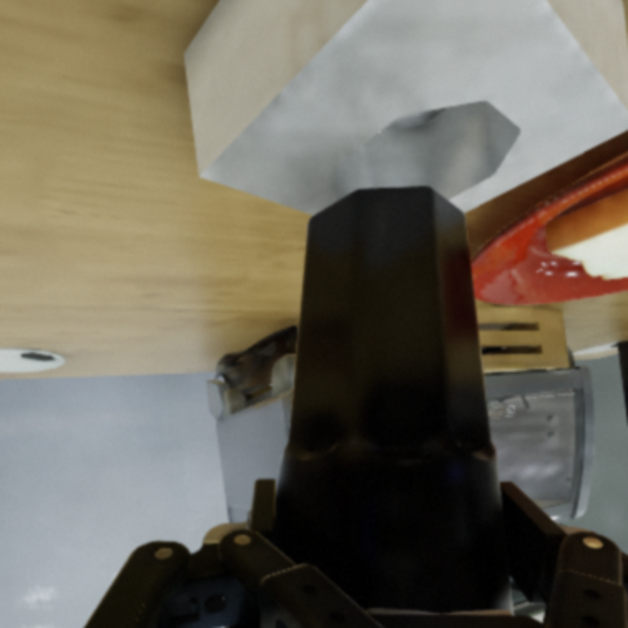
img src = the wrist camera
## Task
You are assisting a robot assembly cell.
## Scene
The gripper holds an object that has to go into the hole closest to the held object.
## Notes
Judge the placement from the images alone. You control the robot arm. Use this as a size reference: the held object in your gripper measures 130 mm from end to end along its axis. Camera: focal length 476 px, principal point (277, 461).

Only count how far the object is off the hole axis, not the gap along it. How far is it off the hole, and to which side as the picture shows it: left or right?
15.1 mm to the left
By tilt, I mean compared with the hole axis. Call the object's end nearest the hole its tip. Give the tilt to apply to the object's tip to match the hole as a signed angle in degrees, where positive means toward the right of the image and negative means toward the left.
-6.0°
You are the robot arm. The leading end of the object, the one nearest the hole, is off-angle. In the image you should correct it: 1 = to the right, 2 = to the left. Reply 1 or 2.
2
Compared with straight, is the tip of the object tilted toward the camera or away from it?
The tip is tilted 5.5° away from the camera.
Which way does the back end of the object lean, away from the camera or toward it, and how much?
Toward the camera, 5.5 degrees.
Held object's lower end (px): (381, 231)
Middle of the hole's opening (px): (420, 169)
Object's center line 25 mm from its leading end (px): (381, 302)
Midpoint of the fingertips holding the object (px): (376, 494)
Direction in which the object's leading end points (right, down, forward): [0.01, -1.00, 0.06]
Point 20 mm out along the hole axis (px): (428, 228)
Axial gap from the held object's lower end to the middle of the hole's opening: 17.4 mm
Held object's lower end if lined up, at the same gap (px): (427, 220)
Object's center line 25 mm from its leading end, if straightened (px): (390, 303)
